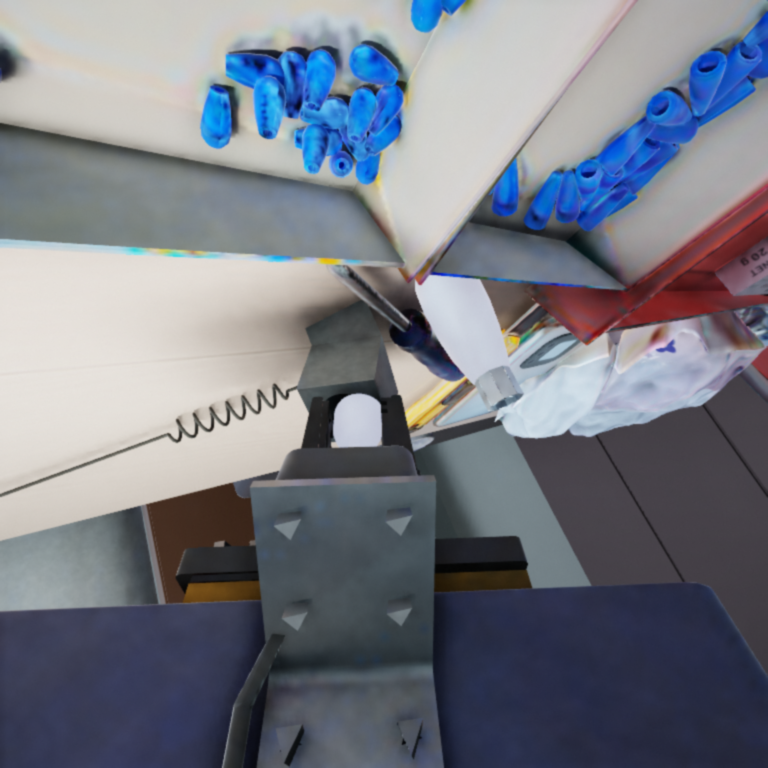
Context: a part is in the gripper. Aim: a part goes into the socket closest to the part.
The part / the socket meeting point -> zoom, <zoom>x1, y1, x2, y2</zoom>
<zoom>270, 350, 430, 510</zoom>
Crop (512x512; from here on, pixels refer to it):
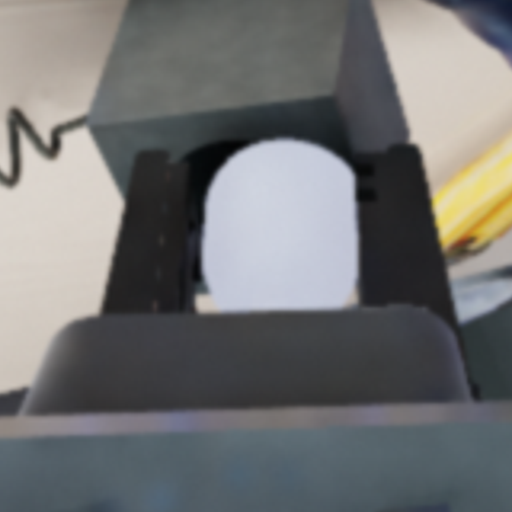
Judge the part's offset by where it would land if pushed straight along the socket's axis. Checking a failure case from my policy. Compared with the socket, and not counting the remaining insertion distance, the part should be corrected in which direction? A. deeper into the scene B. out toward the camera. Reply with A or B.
A
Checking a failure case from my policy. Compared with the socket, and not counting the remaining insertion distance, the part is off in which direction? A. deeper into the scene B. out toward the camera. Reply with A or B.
B
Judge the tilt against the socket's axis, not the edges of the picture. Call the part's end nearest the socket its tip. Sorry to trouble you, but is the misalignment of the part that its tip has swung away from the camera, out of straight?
Yes
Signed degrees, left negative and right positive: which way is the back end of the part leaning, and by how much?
+2.5°
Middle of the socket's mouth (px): [246, 199]
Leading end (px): [286, 202]
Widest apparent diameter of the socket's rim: 160 px
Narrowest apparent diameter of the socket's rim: 111 px
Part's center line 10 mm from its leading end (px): [281, 257]
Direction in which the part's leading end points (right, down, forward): [0.01, -0.55, 0.84]
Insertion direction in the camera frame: [0.09, -0.66, 0.75]
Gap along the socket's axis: 2.5 mm
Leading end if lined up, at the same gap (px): [243, 214]
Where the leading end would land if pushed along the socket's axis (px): [289, 187]
